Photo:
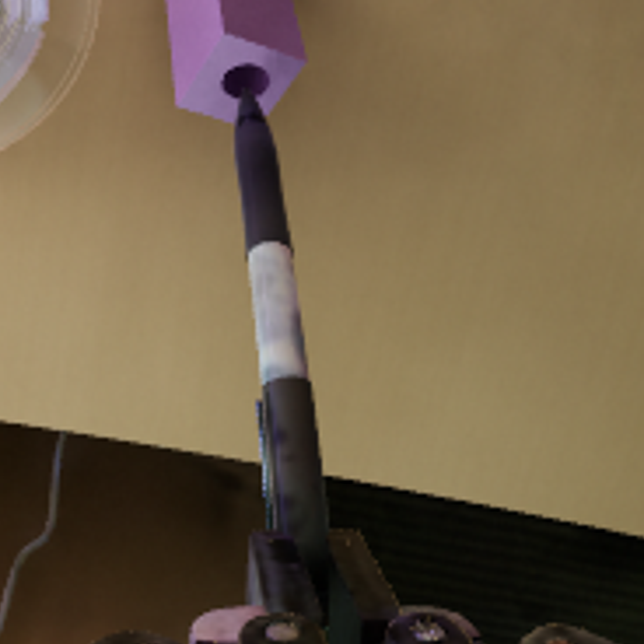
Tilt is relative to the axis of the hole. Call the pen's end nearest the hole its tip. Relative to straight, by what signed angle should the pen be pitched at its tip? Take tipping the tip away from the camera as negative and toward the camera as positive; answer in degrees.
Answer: -2°
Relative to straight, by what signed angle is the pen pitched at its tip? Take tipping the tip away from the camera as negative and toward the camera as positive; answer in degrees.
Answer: +2°
